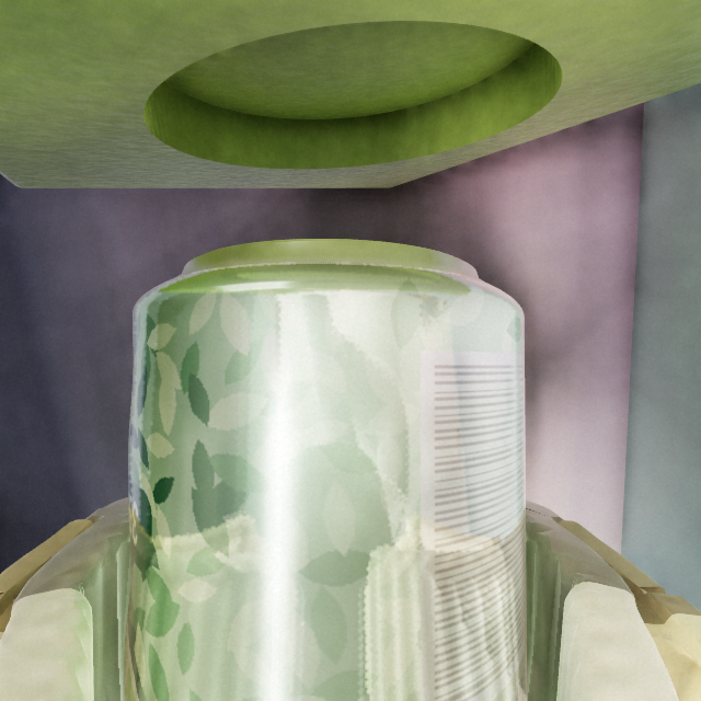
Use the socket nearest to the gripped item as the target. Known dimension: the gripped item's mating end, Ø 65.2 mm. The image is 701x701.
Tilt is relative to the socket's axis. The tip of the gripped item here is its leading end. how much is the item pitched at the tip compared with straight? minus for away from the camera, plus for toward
-14°

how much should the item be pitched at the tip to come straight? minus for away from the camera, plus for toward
+14°

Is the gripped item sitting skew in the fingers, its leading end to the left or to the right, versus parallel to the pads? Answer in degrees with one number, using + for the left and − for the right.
+1

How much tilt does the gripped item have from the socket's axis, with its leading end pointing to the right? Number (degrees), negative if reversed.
+5

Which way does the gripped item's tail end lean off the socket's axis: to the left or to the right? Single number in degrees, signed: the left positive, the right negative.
+5

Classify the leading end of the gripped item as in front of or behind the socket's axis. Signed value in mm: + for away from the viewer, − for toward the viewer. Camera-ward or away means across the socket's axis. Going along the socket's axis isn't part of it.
-3

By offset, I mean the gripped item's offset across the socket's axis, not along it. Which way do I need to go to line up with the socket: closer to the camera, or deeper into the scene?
Deeper into the scene.

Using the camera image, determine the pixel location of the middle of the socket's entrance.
(351, 127)

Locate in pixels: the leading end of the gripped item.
(332, 278)

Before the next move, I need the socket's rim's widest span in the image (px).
420 px

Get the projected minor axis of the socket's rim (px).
143 px

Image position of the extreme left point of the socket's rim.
(163, 143)

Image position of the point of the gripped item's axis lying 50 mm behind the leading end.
(330, 552)

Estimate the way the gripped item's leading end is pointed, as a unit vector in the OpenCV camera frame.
[0.01, -1.00, 0.03]

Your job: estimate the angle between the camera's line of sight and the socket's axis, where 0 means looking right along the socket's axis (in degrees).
74°

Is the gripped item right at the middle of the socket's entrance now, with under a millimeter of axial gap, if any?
no

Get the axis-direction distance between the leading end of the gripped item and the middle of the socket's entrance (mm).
26 mm

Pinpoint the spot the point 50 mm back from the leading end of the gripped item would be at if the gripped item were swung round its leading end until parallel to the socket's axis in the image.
(354, 517)

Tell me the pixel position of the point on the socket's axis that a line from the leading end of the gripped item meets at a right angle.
(361, 275)

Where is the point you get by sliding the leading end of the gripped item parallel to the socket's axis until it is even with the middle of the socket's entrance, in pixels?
(318, 124)
